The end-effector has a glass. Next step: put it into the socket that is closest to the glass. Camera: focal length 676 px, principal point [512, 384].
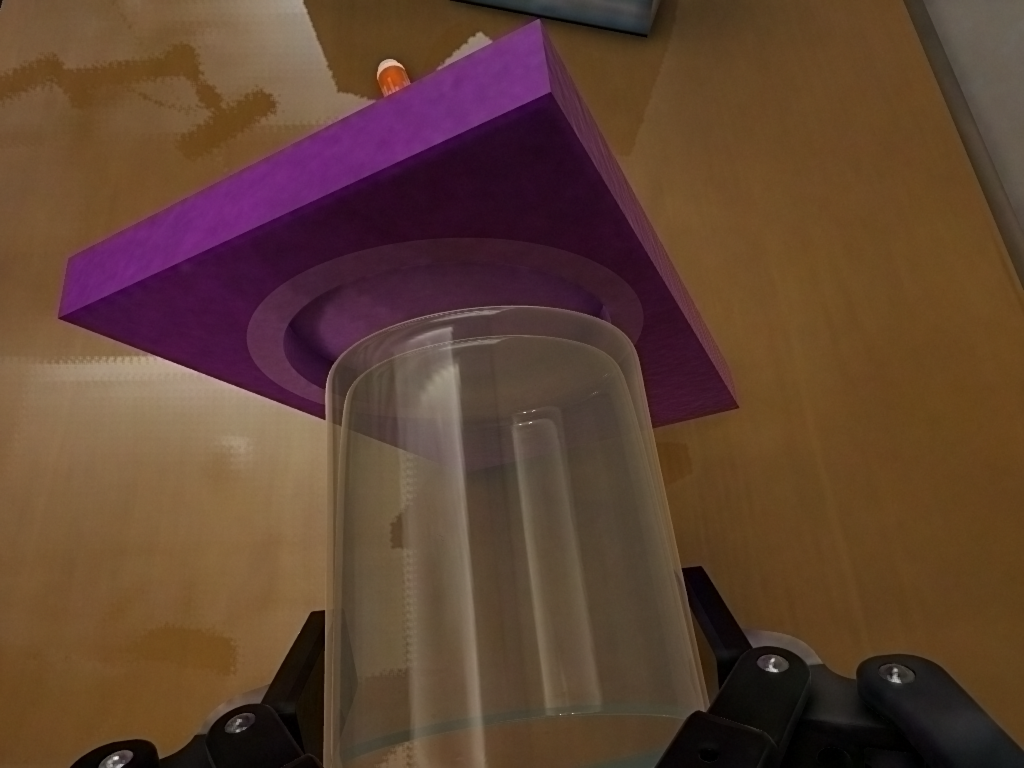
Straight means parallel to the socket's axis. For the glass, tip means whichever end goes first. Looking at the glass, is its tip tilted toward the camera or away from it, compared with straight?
toward

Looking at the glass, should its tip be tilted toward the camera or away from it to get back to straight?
away

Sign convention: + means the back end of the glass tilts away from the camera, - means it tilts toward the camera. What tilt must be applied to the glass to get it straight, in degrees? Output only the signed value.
-3.5

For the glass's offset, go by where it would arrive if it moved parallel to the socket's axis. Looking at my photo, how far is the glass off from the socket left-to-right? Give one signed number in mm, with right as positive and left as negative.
+8 mm

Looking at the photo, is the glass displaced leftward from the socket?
No
